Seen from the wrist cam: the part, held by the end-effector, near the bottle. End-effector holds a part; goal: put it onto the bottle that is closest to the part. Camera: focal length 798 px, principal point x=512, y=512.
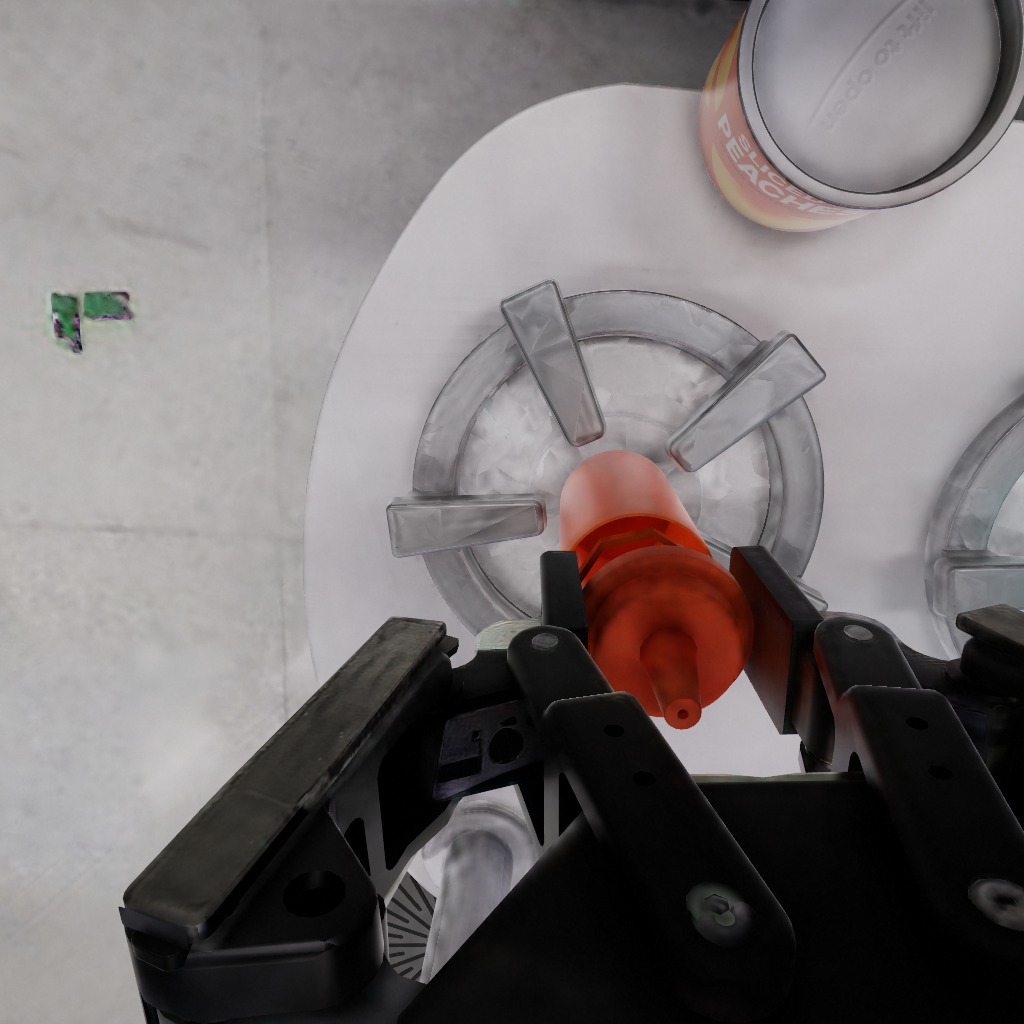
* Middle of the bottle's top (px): x=640, y=597
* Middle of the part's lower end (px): x=659, y=625
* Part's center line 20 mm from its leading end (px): x=677, y=676
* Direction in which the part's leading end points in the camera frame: [0.01, -0.32, 0.95]
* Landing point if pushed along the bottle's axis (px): x=652, y=605
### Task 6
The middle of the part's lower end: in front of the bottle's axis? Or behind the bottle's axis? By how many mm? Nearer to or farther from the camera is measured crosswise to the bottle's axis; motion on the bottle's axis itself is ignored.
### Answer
Behind, 3 mm
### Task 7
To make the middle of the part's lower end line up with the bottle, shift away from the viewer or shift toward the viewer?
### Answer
Toward
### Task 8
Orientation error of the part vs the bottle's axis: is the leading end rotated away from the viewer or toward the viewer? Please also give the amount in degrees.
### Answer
Toward, 5°
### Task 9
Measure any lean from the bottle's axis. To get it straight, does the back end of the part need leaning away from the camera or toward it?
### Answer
Toward the camera
